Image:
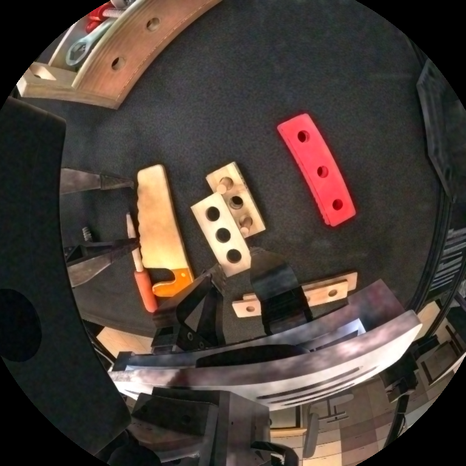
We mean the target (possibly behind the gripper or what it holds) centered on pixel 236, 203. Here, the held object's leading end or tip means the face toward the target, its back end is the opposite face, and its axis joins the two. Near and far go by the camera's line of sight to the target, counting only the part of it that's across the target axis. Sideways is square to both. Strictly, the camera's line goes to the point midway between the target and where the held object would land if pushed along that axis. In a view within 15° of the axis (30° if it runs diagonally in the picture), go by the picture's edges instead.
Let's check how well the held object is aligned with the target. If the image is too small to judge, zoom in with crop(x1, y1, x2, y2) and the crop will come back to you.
crop(140, 130, 310, 300)
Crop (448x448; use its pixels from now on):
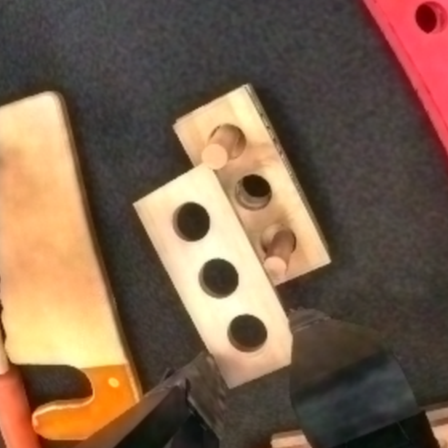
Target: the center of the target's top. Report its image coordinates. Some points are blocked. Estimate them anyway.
(253, 193)
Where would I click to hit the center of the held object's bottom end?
(222, 276)
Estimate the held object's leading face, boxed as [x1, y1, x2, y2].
[138, 160, 307, 383]
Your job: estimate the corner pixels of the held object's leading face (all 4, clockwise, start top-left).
(138, 202), (211, 160), (307, 352), (232, 383)
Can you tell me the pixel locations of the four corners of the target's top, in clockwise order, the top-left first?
(170, 124), (244, 85), (332, 262), (260, 292)
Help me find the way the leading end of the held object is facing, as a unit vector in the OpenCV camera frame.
[0.18, -0.19, 0.97]
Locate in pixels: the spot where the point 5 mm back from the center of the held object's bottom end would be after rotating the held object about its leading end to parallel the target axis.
(219, 283)
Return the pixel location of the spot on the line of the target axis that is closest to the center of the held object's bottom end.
(244, 210)
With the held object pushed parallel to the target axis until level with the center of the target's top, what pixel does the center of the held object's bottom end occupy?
(232, 253)
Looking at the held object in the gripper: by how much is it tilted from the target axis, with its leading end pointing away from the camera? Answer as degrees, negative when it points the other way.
+10
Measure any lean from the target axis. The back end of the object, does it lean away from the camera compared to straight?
No
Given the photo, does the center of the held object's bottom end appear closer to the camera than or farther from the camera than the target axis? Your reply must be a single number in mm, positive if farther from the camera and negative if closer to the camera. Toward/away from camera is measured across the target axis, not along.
+24
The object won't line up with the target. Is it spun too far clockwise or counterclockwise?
It's spun 2° too far counterclockwise.
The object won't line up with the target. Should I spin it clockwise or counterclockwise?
Spin it 2° clockwise.
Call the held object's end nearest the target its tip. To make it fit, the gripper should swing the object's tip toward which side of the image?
Left
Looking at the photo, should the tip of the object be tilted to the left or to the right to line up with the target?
To the left.
